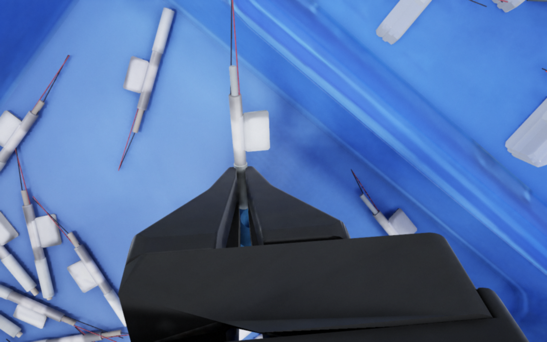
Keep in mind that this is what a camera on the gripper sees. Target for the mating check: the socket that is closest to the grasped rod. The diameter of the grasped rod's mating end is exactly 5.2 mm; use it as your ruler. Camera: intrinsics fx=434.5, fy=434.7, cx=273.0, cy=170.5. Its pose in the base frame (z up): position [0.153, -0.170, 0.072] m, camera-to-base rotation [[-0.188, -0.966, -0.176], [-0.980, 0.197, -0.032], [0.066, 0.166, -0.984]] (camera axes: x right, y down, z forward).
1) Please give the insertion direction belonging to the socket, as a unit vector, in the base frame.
[-0.81, 0.11, -0.57]
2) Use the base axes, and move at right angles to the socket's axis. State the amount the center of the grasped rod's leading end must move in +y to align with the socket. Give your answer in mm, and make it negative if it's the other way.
-3.5
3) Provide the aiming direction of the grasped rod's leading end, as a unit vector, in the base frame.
[-0.92, 0.13, -0.38]
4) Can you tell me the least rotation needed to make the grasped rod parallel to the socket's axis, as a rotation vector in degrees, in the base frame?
[-2, -13, 0]
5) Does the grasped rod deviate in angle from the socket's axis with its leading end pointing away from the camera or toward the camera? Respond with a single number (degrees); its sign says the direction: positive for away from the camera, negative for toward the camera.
-13
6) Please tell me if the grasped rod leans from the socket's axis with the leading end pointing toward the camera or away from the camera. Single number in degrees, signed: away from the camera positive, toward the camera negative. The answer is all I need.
-13
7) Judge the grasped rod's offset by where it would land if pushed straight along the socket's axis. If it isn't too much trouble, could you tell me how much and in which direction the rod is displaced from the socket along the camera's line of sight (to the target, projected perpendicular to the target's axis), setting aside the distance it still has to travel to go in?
3.3 mm away from the camera
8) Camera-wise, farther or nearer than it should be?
Farther
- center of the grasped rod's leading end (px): (243, 206)
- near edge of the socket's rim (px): (254, 228)
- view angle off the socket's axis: 39°
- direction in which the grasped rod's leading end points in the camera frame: [0.03, 0.85, 0.53]
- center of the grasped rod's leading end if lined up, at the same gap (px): (253, 211)
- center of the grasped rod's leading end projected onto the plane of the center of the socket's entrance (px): (244, 211)
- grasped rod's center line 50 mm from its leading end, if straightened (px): (236, 104)
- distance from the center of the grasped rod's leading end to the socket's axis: 5.0 mm
